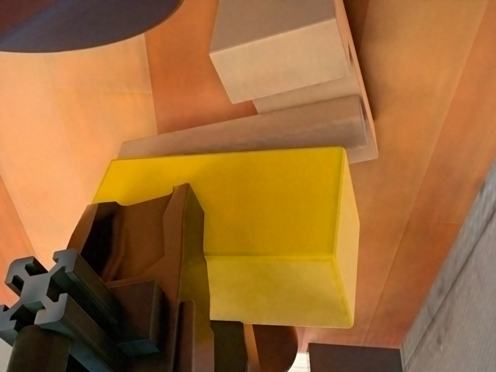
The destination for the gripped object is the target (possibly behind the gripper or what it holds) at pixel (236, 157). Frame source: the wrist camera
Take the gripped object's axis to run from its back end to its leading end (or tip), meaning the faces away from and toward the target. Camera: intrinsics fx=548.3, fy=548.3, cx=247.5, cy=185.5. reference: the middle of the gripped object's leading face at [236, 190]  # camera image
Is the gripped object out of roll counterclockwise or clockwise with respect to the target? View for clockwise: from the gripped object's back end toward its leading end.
Clockwise
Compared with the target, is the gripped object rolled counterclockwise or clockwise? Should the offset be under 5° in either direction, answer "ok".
ok
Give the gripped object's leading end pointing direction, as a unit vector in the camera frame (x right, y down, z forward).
[0.18, -0.77, 0.62]
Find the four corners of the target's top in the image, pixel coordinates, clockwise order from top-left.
[113, 165], [362, 117], [368, 149], [131, 191]
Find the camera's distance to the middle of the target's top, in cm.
14.8 cm
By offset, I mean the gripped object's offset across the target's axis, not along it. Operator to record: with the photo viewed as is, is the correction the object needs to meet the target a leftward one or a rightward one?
Leftward
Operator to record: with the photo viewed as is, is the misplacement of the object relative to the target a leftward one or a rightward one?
Rightward
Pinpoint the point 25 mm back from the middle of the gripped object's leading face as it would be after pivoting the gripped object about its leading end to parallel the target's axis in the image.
[227, 273]
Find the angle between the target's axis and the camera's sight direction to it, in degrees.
44°
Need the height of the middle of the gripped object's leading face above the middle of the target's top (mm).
12.1 mm
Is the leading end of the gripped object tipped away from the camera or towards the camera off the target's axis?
Towards
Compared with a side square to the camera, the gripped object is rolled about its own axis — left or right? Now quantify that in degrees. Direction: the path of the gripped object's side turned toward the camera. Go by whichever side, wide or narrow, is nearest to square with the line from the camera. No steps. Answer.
Left, 25°
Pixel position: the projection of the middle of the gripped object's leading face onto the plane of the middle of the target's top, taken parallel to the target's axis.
[239, 157]
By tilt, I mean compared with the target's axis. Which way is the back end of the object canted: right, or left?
It's canted left.
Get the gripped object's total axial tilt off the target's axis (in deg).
8°
